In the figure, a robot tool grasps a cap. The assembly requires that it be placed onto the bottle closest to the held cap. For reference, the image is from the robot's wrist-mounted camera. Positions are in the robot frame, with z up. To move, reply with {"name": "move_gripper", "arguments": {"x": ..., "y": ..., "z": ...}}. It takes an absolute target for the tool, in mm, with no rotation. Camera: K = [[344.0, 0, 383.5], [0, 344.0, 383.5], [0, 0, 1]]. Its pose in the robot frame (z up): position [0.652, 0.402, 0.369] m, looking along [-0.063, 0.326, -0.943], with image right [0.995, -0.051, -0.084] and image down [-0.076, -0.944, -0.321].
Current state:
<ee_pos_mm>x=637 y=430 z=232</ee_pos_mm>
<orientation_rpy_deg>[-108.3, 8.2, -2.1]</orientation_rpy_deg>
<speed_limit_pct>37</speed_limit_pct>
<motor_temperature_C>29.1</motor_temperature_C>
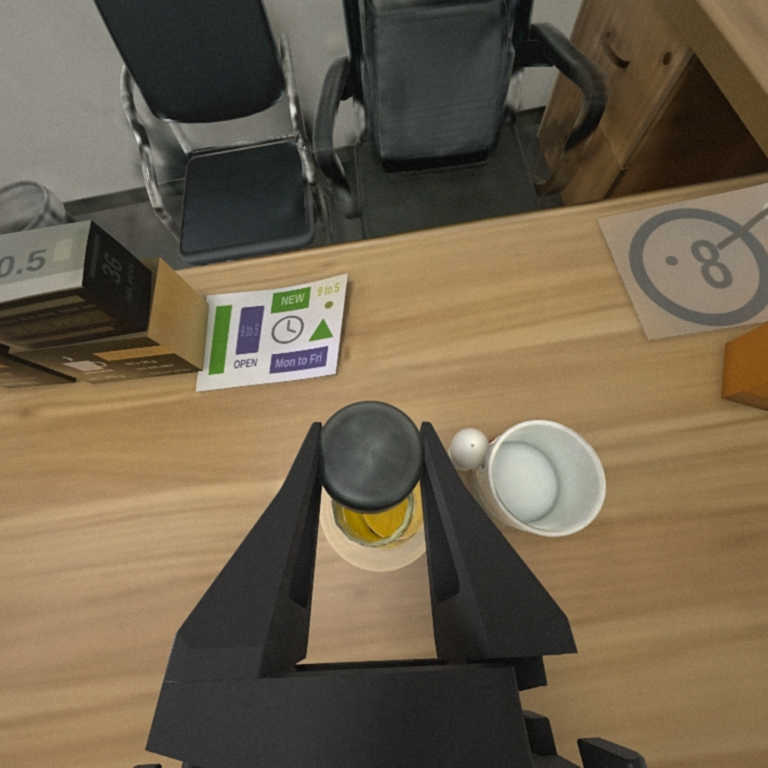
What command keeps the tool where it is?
{"name": "move_gripper", "arguments": {"x": 637, "y": 430, "z": 232}}
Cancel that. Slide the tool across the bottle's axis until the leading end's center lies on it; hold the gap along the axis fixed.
{"name": "move_gripper", "arguments": {"x": 635, "y": 414, "z": 232}}
